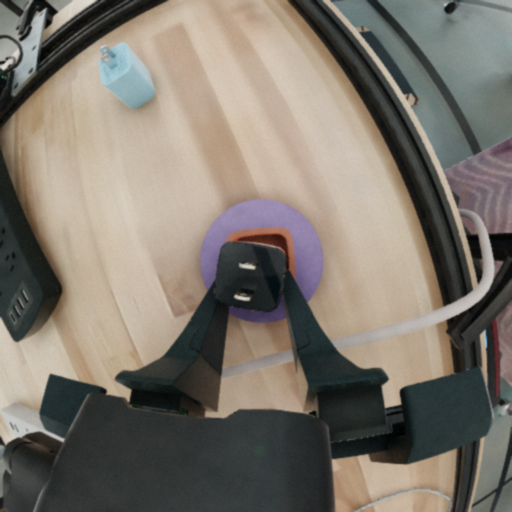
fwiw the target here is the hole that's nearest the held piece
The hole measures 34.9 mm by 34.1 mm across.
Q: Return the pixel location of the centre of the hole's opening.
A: (260, 261)

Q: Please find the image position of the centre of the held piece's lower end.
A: (257, 268)

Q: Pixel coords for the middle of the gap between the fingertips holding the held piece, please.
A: (254, 278)

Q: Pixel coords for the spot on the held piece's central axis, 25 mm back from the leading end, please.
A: (252, 273)

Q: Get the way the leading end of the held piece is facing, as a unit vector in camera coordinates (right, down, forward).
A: [0.10, -0.05, 0.99]

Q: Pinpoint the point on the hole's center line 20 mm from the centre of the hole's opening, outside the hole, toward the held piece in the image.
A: (257, 263)

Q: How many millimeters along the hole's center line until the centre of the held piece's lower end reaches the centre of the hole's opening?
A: Can't tell exactly from nearly end-on: about 0 to 13 mm. A look from the side would help.

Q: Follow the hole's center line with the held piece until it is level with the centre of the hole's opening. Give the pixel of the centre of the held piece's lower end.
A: (257, 268)

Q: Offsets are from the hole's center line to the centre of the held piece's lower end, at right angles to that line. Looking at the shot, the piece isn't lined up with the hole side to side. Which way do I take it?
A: Right

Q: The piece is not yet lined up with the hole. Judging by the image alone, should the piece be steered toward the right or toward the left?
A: Toward the right

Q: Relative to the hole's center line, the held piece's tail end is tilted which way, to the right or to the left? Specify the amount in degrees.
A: 0.2 deg right

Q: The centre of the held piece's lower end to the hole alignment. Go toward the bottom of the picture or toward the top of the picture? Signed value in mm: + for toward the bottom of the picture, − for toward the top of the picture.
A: -4

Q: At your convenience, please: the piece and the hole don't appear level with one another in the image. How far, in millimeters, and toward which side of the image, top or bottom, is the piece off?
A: Toward the bottom, 4 mm

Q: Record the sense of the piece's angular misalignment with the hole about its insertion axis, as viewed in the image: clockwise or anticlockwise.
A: clockwise

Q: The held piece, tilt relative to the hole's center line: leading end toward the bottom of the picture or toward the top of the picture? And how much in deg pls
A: 1.0 deg up

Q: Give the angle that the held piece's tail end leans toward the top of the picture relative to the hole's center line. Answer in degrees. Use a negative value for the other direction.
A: -1.0

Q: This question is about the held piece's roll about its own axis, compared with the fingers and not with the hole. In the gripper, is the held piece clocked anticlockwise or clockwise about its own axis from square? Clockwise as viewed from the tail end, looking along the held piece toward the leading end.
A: clockwise

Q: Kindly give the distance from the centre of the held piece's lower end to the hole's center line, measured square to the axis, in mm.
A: 4
